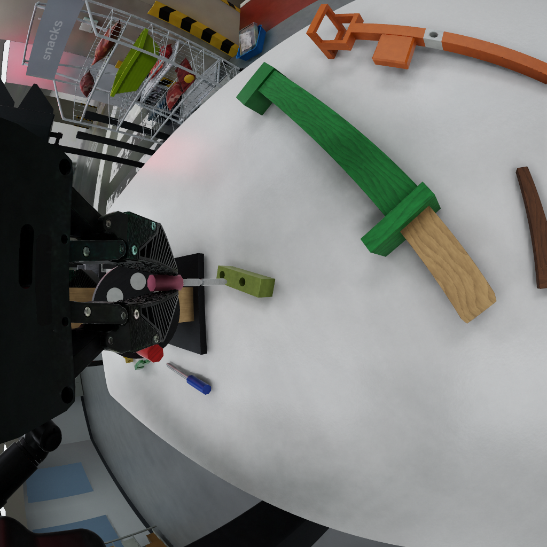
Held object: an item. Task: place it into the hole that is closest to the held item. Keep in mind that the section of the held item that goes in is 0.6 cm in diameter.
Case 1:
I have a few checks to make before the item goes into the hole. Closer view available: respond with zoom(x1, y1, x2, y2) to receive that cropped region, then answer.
zoom(170, 240, 270, 340)
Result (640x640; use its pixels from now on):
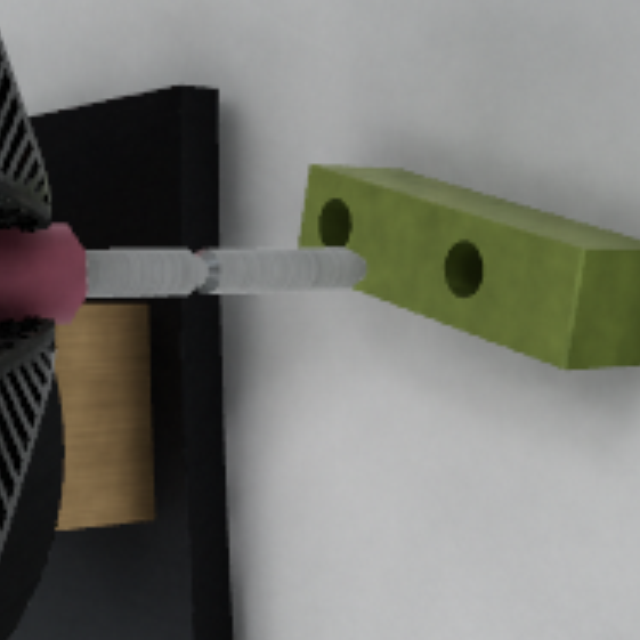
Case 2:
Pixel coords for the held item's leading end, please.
(359, 268)
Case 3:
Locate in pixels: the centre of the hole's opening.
(463, 269)
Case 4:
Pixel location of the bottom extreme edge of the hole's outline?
(463, 298)
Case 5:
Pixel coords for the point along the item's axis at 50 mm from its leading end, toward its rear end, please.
(91, 273)
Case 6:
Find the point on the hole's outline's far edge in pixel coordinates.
(444, 269)
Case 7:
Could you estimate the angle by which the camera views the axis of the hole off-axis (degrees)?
48°
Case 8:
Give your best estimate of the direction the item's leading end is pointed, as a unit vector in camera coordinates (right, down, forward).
[0.53, 0.01, 0.85]
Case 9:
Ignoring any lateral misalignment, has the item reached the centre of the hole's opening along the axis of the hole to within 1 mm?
no
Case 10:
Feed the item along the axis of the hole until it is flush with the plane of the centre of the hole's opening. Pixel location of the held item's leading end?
(463, 268)
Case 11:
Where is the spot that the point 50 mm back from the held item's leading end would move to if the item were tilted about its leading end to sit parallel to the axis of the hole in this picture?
(58, 267)
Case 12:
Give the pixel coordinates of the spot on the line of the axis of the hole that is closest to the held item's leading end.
(360, 269)
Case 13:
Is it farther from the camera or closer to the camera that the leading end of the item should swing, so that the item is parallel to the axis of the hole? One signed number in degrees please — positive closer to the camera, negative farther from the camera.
+9
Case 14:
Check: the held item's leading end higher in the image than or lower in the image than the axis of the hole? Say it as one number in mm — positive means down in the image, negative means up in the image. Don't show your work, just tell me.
0
